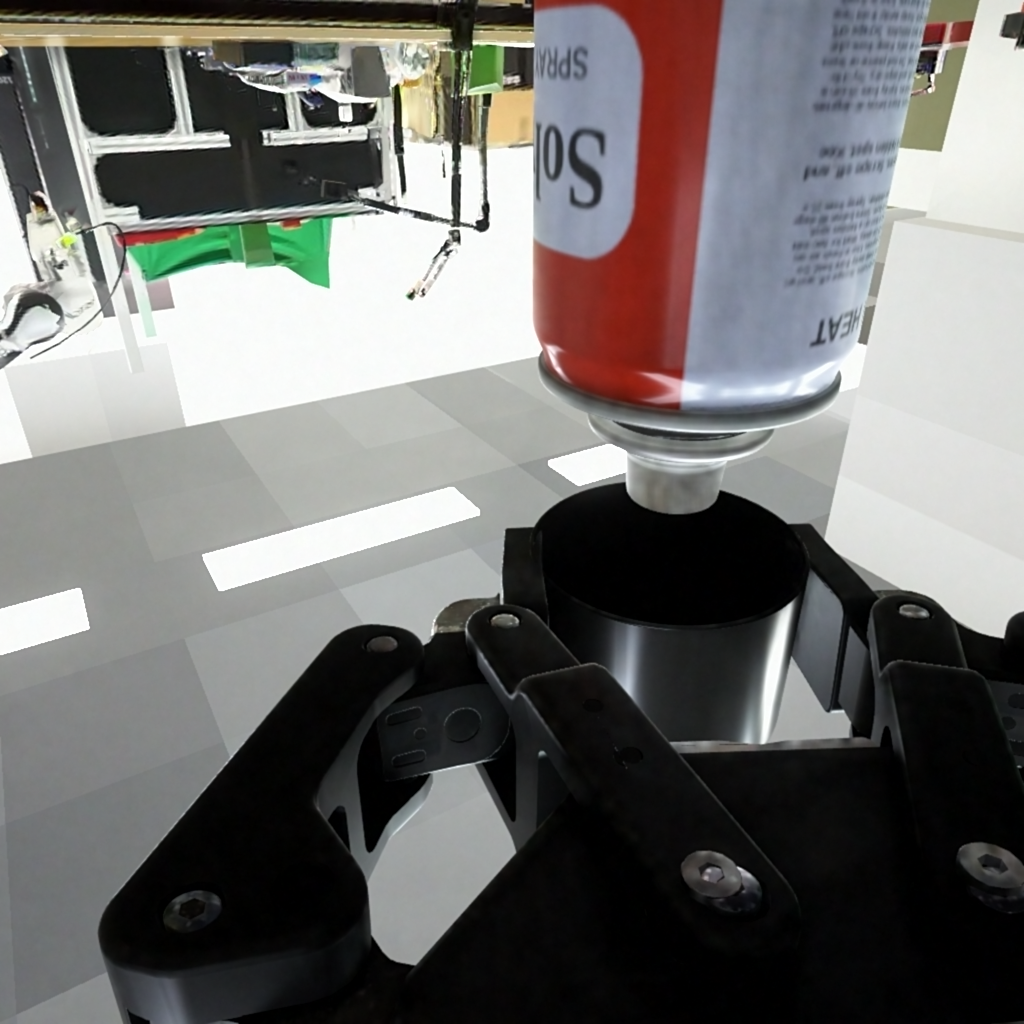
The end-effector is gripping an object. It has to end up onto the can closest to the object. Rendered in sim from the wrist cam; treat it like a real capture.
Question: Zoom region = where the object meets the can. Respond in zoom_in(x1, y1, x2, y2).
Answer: zoom_in(480, 390, 870, 780)
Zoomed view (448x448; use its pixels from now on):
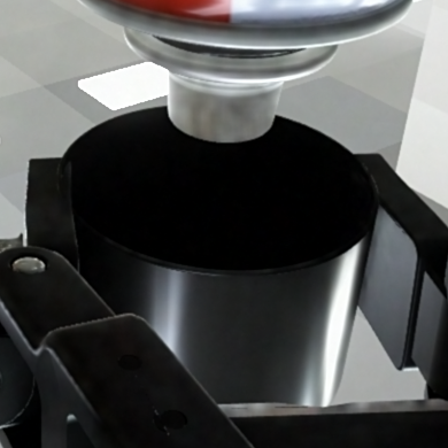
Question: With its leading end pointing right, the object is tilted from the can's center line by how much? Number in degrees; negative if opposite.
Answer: -1
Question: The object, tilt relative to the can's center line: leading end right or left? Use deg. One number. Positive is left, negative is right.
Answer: 1
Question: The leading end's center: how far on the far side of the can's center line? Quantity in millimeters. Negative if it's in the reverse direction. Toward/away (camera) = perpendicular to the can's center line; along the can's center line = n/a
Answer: 0
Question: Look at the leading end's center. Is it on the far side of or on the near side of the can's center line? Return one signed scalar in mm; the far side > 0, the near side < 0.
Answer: 0
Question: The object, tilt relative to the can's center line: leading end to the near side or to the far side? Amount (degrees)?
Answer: 0°
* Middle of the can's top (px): [220, 119]
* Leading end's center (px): [213, 176]
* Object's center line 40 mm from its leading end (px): [197, 355]
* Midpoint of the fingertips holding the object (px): [194, 194]
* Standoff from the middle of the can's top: 11 mm
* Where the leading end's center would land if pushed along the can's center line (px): [219, 119]
